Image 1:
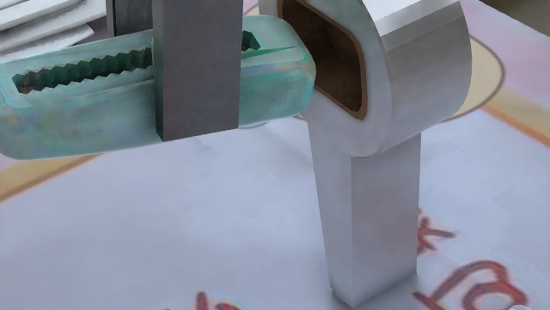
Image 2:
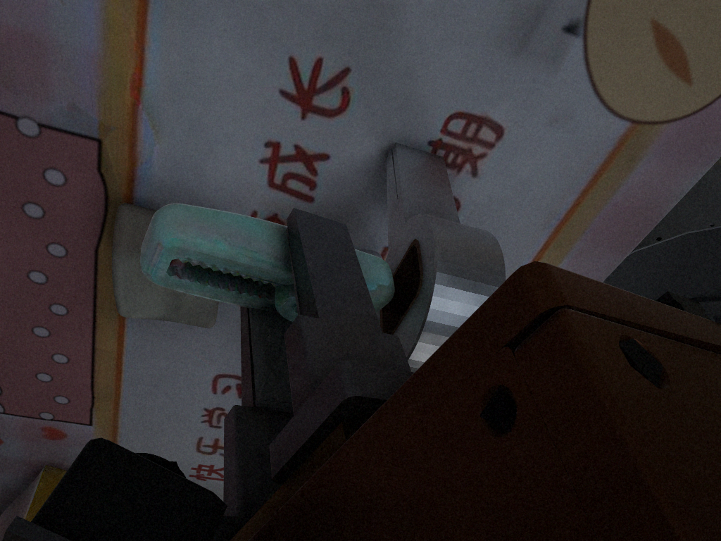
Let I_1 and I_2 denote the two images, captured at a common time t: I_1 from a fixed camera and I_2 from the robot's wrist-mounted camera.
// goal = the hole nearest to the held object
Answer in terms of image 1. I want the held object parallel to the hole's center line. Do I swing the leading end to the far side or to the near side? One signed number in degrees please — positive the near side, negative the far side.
-2
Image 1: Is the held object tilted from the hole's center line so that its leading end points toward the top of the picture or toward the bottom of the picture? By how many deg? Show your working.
Leading end at x=303, y=58
50 mm back along its center line: x=81, y=99
If it were straight, that would be at x=101, y=150
The difference has a component of 55.3 px toward the top of the picture
At about 4.96 px/mm, that's 55.3 / 4.96 = 11.1 mm
Its rear end leans asin(11.1 / 50) = 13° that way, so its leading end points toward the bottom of the picture
Answer: 13 degrees down
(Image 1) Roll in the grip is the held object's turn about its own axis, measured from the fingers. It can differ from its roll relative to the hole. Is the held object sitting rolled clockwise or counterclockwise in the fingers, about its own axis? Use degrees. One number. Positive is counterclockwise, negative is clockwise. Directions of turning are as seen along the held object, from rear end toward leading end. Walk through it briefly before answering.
Across its leading end, its midline runs from x=300, y=79 to x=306, y=37
Square in the fingers, that would run from x=302, y=82 to x=303, y=34
So it's rolled about 11° clockwise
Answer: -11
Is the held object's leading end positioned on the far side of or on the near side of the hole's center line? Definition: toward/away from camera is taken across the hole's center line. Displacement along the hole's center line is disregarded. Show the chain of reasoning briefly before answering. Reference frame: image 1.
Image 1: leading end at x=303, y=58, hole at x=320, y=53
Image 2: leading end at x=381, y=295, hole at x=399, y=292
Let g be the gap along the axis, d the offset away from image 1's camera, and s the offset downward in image 1
s ≈ -0.6 mm
In image 1 it looks 4.0 mm out along the axis: 0.89 g + 0.46 d = 4.0
In image 2 it looks 2.1 mm across the axis (down is positive): -0.99 d - 0.14 s = 2.1
Solving: g = 5.5 mm, d = -2.0 mm
Answer: near side
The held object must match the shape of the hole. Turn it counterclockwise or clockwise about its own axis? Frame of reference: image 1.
counterclockwise
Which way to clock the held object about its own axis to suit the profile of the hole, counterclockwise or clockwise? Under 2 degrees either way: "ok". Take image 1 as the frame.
counterclockwise
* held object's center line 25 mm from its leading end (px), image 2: x=307, y=277
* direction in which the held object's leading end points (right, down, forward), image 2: [0.86, 0.22, 0.46]
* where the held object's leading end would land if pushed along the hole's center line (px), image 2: x=398, y=299
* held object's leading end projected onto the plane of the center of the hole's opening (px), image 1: x=323, y=49
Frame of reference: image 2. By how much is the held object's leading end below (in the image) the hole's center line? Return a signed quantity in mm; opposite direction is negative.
+2.1
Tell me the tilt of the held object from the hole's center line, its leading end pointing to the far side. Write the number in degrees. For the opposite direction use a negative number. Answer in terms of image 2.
+13
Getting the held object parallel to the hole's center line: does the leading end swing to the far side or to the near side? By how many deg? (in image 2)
13 degrees to the near side
